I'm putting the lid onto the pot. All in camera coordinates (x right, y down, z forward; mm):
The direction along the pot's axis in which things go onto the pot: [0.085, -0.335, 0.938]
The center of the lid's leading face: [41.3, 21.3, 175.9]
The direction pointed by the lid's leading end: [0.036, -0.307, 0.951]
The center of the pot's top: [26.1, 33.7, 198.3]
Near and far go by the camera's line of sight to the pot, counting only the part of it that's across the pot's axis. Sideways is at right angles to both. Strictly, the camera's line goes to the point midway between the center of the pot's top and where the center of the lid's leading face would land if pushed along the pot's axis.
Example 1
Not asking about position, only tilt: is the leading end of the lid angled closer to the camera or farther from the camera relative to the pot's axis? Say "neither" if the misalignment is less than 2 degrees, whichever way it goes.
neither
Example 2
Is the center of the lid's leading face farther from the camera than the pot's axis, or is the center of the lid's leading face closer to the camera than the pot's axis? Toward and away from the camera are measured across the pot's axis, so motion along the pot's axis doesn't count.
closer
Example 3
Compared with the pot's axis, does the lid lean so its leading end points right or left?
left
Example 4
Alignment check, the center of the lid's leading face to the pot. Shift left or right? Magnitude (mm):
left, 20.2 mm
